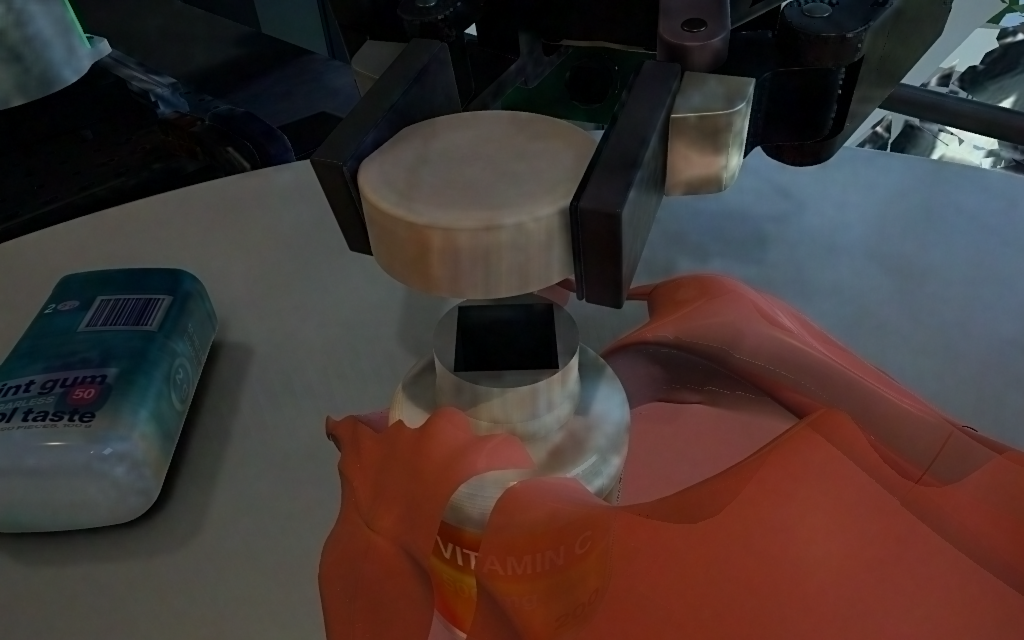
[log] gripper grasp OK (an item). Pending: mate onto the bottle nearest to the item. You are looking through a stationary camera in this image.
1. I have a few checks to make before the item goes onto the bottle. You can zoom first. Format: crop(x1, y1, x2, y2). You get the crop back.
crop(190, 70, 750, 630)
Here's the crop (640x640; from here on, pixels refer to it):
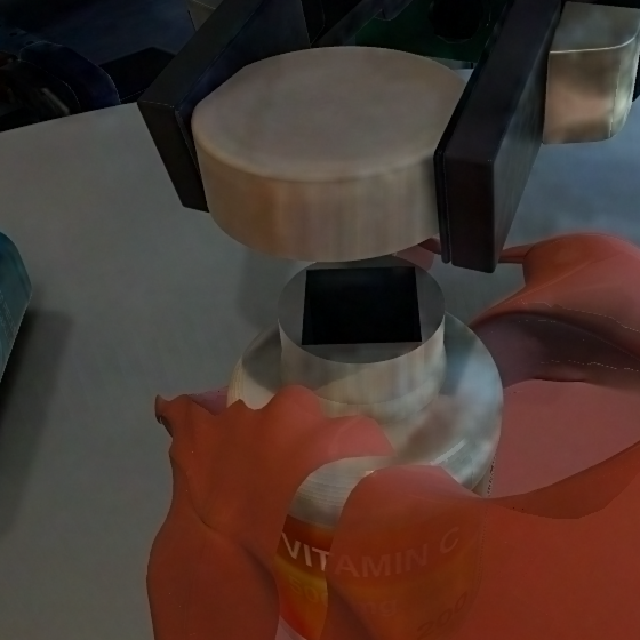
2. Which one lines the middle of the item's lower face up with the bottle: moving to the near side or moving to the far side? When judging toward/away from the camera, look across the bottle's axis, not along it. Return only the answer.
far side
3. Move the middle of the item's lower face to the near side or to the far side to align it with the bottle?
far side
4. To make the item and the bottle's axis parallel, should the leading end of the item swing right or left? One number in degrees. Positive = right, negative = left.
-1
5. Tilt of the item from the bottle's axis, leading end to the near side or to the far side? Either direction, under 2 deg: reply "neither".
neither
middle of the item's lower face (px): (339, 181)
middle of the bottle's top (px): (361, 303)
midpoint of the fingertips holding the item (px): (308, 196)
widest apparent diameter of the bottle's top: 168 px
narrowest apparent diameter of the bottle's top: 111 px
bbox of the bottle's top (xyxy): [277, 252, 444, 363]
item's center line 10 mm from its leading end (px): (334, 120)
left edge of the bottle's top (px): (276, 307)
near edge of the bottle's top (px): (364, 364)
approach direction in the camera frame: [0.03, 0.76, 0.64]
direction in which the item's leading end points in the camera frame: [0.04, 0.77, 0.63]
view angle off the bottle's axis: 49 deg
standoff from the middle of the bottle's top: 32.5 mm
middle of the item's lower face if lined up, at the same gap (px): (354, 148)
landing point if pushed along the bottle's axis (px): (348, 339)
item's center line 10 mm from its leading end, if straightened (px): (335, 120)
